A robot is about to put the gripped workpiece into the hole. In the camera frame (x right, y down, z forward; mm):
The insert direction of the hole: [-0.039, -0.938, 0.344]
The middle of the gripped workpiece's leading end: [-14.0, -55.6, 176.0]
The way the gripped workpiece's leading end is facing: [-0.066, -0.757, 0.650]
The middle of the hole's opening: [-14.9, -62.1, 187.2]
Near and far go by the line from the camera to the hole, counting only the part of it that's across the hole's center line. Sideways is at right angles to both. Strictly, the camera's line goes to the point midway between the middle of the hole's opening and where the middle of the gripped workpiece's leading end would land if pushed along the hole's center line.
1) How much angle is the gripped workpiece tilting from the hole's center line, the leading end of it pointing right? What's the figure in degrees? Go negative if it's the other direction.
-0.4
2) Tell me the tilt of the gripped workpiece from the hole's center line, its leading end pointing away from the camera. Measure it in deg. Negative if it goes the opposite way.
20.5
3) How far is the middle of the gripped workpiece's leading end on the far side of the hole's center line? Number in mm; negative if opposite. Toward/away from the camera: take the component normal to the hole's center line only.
-8
